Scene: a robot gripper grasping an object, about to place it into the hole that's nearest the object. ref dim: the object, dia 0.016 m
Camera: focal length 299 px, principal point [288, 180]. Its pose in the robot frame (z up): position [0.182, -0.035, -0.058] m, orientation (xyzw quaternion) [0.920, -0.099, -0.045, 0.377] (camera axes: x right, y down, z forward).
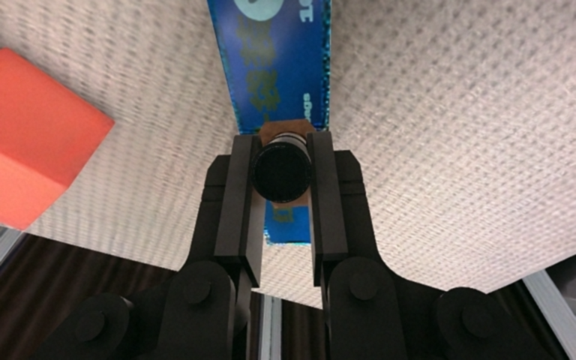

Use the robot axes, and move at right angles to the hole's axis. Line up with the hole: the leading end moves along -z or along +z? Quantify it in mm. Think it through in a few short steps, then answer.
Move right ≈ -0.1 mm, along [0.99, -0.13, -0.08]
Move farther from the camera ≈ 2.1 mm, along [-0.01, 0.50, -0.87]
z: -0.1 × -0.08 + 2.1 × -0.87 = -1.8 mm
Answer: 1.8 mm -z
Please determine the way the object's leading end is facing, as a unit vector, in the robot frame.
[-0.09, -0.56, -0.82]
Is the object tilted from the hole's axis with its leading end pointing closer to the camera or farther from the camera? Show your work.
Leading end at [288, 154]
30 mm back along its center line: [284, 165]
If it were straight, that would be at [284, 115]
The difference has a component of 44.6 px closer to the camera
At about 3.44 px/mm, that's 44.6 / 3.44 = 13.0 mm
Its tail end leans asin(13.0 / 30) = 26° that way, so its leading end points farther from the camera
Answer: Farther
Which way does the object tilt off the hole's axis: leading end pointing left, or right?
Right
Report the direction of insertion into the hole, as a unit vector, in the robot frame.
[-0.15, -0.86, -0.49]
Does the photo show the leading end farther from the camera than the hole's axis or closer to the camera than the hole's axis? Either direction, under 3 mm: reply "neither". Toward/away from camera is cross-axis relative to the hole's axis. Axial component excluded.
neither
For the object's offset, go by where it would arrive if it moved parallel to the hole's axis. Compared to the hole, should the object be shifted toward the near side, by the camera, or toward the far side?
Toward the far side, 2.1 mm.
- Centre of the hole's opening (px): [288, 154]
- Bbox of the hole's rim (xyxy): [262, 131, 313, 179]
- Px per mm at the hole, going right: 2.6
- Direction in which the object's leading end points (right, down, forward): [0.04, -0.17, 0.98]
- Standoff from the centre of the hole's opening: 5.0 mm
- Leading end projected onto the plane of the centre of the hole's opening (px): [289, 159]
